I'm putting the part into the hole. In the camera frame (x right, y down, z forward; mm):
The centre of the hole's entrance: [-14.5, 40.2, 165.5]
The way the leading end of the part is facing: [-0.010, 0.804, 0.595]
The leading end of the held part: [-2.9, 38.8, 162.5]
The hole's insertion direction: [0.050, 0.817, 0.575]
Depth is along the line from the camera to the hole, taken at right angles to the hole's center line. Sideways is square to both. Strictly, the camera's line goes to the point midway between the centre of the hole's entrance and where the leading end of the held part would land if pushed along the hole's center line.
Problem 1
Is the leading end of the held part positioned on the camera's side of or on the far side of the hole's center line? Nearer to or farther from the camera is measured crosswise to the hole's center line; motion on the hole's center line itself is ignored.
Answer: camera's side
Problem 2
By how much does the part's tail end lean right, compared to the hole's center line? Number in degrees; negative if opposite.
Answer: 3.2
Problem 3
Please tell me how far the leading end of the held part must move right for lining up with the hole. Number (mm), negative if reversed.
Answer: -11
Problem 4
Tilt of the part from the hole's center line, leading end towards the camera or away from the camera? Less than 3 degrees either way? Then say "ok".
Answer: ok
